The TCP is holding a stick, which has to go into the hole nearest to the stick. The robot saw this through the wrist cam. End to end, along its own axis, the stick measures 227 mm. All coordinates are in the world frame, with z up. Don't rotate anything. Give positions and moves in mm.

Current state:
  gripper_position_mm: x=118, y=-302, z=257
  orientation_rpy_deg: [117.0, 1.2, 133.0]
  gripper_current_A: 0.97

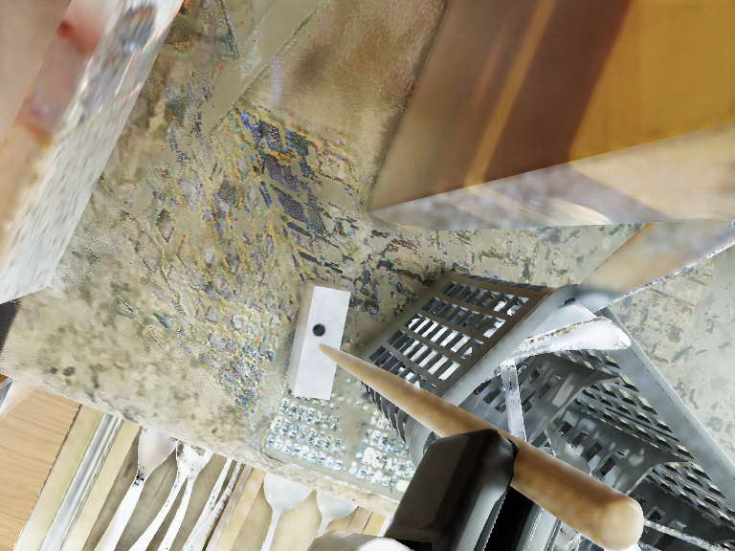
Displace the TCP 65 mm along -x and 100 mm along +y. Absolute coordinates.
x=53, y=-202, z=257
